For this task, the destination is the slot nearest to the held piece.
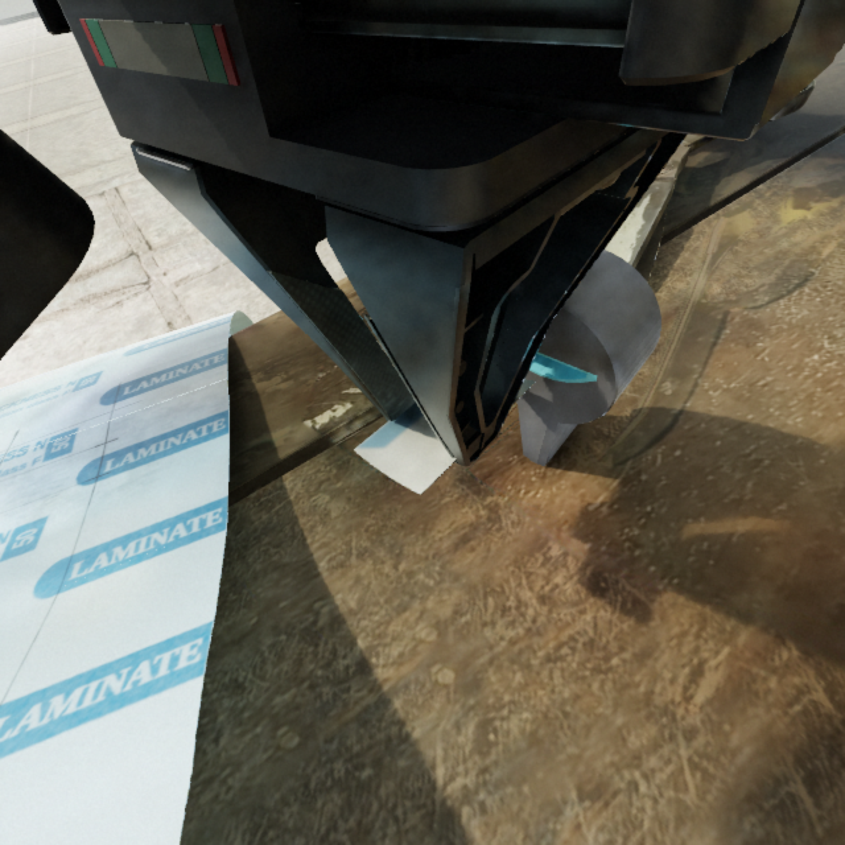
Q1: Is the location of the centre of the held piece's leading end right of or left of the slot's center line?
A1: Left
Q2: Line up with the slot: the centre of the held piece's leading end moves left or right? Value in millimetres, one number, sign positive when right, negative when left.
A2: 7.2
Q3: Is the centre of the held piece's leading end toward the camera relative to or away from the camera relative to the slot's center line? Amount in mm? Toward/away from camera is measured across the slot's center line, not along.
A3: Away, 7.4 mm
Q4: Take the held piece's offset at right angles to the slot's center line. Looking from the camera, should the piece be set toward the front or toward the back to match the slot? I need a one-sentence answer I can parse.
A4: It should be set toward the front.
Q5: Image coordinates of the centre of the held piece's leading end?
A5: (502, 369)
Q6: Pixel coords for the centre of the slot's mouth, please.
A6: (540, 364)
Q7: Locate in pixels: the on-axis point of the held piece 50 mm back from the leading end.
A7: (386, 473)
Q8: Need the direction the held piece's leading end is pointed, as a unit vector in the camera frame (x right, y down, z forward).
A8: [0.65, -0.56, 0.51]
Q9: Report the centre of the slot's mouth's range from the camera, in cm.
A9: 14.5 cm
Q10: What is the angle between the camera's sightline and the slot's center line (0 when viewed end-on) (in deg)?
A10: 50°
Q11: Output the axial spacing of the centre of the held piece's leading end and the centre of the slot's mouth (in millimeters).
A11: 4.6 mm
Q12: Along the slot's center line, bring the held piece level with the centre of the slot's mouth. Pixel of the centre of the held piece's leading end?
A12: (510, 360)
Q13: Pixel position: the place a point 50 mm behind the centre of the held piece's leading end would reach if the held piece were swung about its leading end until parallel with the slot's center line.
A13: (390, 486)
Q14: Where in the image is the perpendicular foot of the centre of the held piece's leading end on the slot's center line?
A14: (531, 374)
